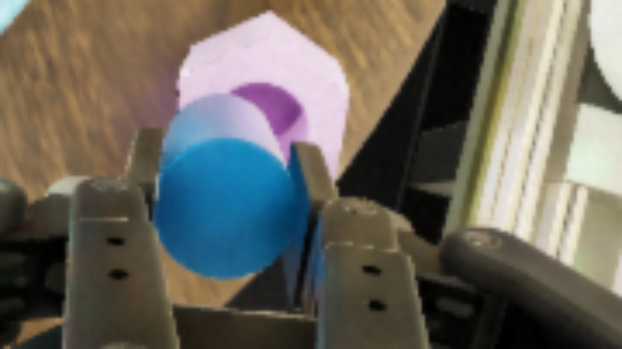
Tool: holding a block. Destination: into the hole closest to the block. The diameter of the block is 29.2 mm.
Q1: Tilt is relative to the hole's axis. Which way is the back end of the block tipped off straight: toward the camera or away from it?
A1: The back end is tipped toward the camera.
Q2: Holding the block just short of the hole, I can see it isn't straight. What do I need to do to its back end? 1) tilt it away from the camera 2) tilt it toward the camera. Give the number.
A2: 1
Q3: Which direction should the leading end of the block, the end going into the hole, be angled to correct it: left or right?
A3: right
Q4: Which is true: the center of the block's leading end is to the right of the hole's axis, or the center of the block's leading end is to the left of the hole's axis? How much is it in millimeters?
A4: Left, 10.5 mm
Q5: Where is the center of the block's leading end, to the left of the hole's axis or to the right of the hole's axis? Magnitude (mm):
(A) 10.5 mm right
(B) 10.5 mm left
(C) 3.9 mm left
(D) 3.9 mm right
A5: B
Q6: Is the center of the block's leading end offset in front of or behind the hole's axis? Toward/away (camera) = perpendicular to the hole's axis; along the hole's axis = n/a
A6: In front
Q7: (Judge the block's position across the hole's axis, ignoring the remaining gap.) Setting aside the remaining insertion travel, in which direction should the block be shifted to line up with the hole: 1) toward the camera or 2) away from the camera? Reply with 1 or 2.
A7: 2
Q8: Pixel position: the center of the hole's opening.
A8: (258, 131)
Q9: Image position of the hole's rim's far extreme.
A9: (253, 178)
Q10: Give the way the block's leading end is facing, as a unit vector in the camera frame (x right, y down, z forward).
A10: [0.03, -0.26, 0.97]
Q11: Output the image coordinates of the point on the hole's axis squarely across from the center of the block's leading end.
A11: (257, 157)
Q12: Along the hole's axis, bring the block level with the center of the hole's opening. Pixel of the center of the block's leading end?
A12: (223, 121)
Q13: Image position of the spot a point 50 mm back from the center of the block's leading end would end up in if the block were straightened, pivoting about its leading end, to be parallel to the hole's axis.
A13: (205, 225)
